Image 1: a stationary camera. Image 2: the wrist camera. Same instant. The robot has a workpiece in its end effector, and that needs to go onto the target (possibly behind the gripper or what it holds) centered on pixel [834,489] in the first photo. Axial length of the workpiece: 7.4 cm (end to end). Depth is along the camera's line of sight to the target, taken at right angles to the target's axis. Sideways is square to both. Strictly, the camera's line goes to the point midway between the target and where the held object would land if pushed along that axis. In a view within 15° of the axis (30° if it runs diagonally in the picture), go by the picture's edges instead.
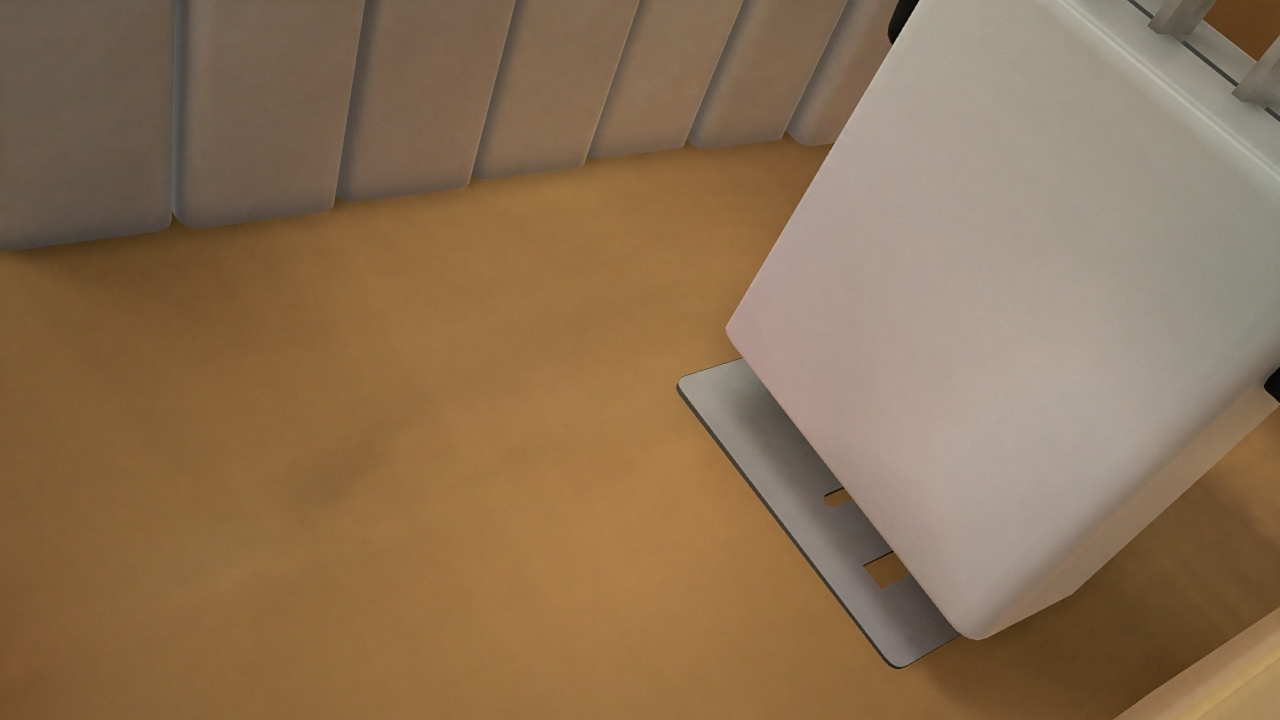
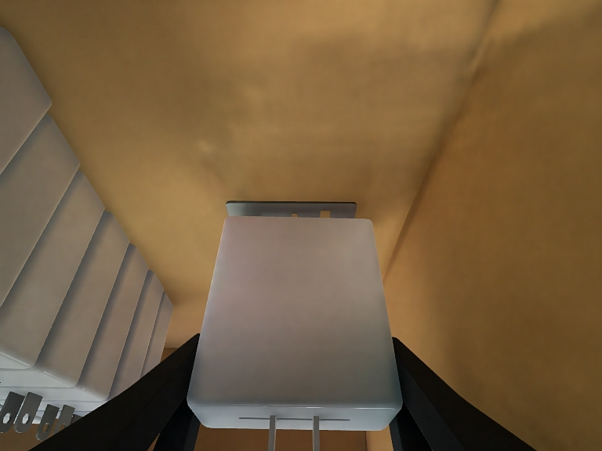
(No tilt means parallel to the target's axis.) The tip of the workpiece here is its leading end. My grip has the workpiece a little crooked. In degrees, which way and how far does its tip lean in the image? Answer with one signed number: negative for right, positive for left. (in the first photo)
2°
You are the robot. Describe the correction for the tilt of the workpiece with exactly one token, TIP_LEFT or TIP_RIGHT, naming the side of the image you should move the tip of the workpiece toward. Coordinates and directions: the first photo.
TIP_RIGHT
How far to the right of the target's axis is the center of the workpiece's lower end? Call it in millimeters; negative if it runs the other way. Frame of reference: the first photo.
3.7
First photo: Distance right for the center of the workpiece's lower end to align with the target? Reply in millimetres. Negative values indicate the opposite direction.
-3.7
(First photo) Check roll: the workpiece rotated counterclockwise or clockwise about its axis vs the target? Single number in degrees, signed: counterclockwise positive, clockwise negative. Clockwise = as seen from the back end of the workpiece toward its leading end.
-1
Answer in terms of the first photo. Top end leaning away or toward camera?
away
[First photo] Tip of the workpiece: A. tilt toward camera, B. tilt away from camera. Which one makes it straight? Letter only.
B
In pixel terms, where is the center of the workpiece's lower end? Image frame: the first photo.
(895, 452)
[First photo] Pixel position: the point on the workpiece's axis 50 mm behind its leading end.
(1132, 158)
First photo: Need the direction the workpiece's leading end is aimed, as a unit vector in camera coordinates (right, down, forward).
[-0.37, 0.68, 0.64]
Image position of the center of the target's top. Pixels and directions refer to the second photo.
(291, 221)
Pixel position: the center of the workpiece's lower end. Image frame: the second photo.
(298, 239)
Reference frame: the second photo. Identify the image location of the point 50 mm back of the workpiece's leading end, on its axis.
(295, 372)
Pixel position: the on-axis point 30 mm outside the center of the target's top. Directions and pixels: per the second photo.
(289, 287)
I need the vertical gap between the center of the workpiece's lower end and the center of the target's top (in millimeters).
11.0 mm
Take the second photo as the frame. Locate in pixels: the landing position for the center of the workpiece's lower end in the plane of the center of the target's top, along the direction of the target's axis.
(298, 217)
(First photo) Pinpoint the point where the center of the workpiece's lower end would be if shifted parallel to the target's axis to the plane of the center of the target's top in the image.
(860, 499)
